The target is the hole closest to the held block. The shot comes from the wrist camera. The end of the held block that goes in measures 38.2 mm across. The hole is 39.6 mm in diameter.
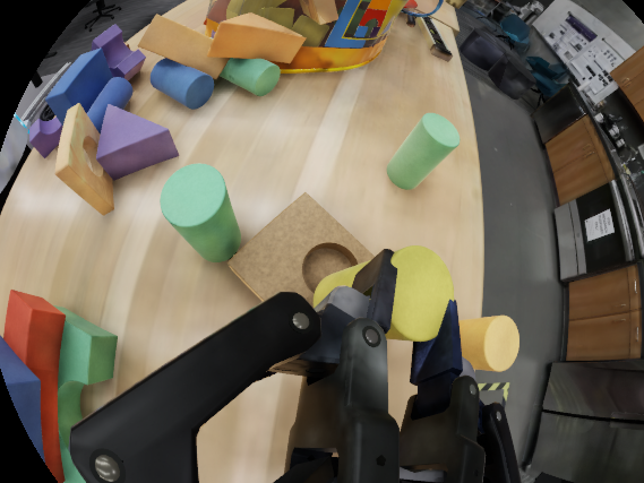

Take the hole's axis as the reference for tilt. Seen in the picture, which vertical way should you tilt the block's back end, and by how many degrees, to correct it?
Up, 3°
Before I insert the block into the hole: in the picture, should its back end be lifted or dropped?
Lifted
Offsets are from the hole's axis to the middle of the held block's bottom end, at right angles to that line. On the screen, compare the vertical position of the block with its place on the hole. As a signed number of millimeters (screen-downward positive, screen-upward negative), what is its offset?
+22.3 mm
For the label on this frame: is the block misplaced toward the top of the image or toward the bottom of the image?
Bottom
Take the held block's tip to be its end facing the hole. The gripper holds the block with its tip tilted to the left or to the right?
The tip is tilted to the left.
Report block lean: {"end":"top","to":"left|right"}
{"end":"top","to":"right"}
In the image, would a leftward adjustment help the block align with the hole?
Yes
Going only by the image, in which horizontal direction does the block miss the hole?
Rightward
